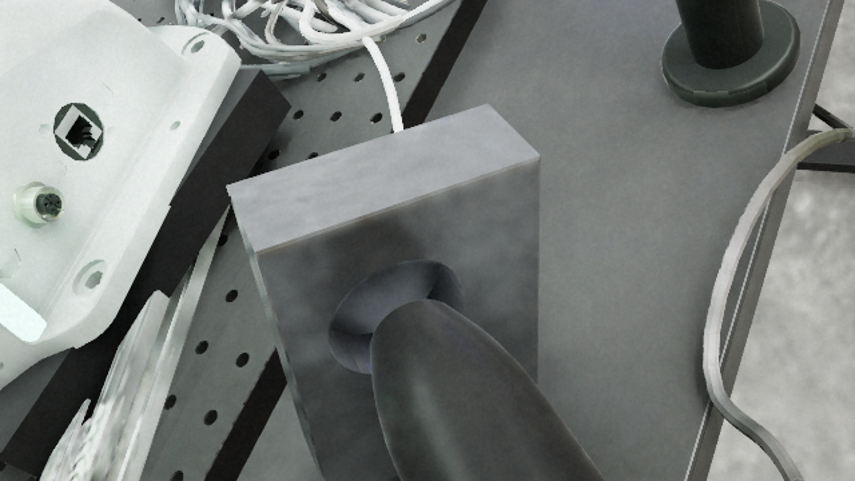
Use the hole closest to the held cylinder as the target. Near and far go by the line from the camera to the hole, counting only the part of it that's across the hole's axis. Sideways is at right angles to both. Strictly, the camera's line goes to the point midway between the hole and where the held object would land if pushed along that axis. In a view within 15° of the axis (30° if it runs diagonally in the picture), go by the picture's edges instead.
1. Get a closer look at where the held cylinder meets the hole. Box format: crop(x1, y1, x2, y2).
crop(210, 161, 530, 481)
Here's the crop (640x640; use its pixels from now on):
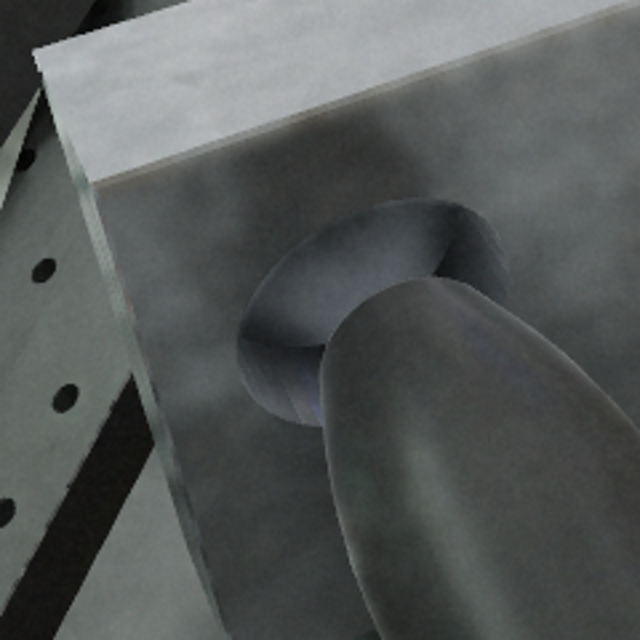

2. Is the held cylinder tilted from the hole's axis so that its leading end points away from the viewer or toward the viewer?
away

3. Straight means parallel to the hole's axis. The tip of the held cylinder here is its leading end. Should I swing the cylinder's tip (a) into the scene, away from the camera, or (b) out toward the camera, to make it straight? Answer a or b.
b

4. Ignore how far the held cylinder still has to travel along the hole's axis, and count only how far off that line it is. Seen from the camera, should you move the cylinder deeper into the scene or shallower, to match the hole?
Shallower

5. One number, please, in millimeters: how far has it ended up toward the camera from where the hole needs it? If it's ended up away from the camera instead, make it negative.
-6.6 mm
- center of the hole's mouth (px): [376, 317]
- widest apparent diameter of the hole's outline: 295 px
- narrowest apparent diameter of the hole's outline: 197 px
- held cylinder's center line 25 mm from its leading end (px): [476, 472]
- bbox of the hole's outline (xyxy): [236, 198, 507, 426]
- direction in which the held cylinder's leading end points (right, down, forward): [-0.38, -0.55, 0.75]
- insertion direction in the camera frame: [-0.40, -0.57, 0.71]
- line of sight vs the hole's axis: 48°
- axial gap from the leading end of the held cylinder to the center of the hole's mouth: 0.9 mm
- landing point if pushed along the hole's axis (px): [401, 340]
